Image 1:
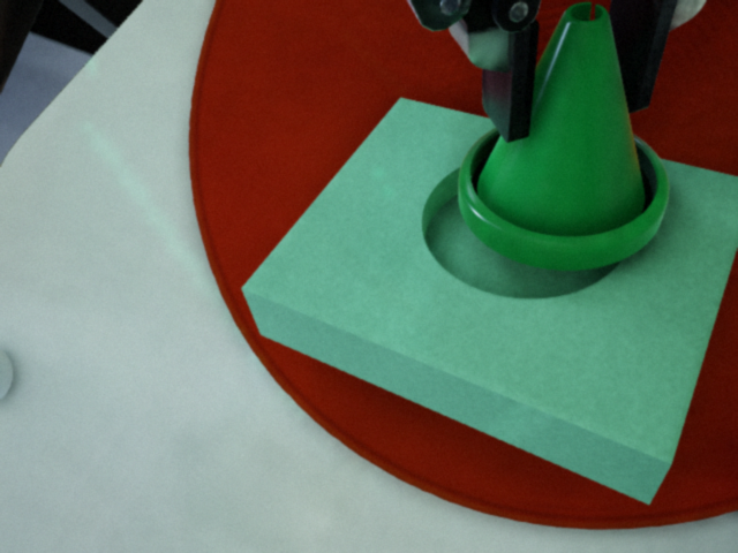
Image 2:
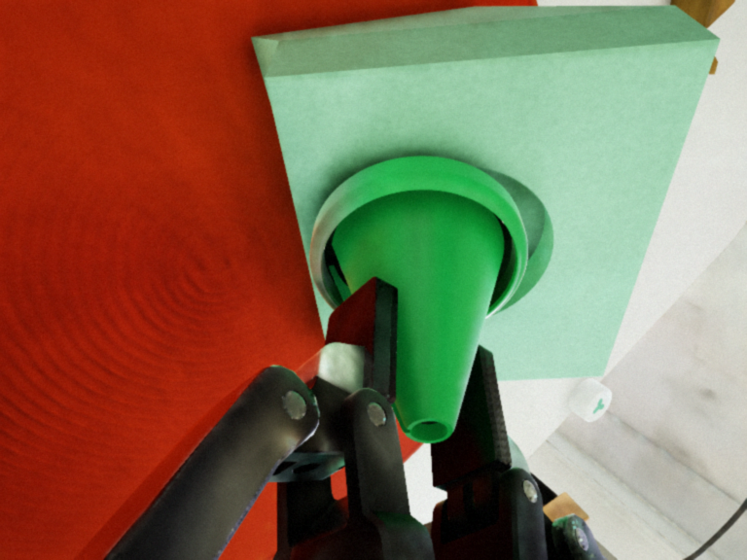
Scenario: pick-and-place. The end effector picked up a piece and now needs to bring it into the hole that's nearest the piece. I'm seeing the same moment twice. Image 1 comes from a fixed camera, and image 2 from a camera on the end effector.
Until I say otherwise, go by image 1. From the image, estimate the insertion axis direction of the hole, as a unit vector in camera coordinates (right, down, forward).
[0.12, 0.64, 0.76]

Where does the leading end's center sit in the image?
x=557, y=196

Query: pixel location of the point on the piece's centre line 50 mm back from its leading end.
x=577, y=73

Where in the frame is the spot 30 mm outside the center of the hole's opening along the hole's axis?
x=529, y=152

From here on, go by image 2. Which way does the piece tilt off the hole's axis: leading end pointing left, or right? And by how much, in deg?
0°

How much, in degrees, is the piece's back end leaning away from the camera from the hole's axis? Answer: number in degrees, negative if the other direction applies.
-1

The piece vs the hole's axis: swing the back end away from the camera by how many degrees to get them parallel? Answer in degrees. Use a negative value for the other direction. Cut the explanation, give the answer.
1

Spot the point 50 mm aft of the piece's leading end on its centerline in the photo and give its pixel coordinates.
x=425, y=367

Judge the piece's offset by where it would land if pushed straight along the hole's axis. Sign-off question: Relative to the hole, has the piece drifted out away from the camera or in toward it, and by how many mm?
In toward the camera, 9 mm

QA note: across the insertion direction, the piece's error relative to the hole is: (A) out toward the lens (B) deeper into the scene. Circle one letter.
A

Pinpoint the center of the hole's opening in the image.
x=447, y=256

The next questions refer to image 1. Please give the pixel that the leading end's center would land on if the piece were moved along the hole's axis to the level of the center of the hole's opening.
x=556, y=205

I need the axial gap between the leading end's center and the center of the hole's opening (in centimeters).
0.4 cm

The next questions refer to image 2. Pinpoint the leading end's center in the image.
x=416, y=248

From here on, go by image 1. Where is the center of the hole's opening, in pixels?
x=524, y=218

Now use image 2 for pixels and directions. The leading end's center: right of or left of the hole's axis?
left

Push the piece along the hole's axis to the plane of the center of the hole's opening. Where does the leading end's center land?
x=415, y=240

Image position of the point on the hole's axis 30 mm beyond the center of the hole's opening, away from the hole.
x=456, y=319
